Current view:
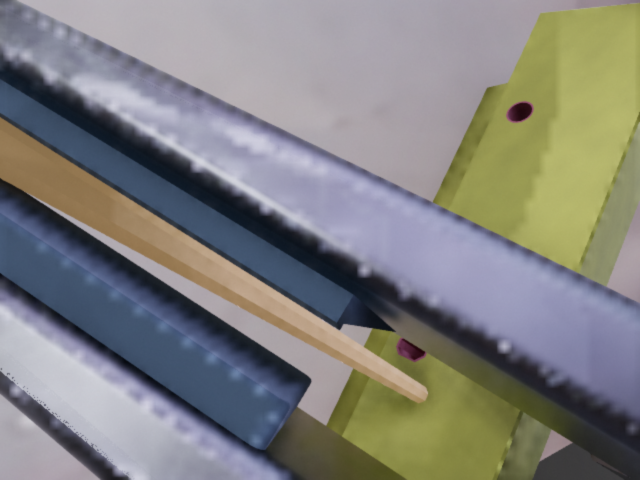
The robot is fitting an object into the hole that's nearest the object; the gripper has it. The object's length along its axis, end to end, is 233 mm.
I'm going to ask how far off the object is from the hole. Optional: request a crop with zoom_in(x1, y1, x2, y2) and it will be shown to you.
zoom_in(300, 240, 540, 480)
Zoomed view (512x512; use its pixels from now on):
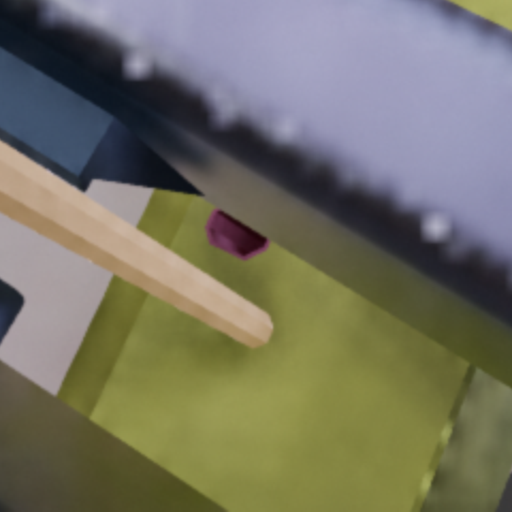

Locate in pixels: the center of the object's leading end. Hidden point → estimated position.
(251, 326)

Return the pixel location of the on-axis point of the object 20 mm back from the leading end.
(166, 276)

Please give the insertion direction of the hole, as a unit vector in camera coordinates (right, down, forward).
[0.55, 0.44, 0.71]

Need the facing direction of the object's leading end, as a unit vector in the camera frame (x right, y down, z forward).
[0.58, 0.47, 0.67]

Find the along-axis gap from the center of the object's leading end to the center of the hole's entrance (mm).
2

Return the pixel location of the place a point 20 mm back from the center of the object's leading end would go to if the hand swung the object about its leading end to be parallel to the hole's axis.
(172, 284)

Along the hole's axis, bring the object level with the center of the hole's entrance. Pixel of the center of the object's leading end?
(259, 331)

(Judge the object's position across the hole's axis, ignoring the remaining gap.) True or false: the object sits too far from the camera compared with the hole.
False

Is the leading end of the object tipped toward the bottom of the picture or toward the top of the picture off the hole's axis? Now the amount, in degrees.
1° down

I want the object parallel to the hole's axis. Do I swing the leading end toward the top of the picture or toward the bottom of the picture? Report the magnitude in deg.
1° up

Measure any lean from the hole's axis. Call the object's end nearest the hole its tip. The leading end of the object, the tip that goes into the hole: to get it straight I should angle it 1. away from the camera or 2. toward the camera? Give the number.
1

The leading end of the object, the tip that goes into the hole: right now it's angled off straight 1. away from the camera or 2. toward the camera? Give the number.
2
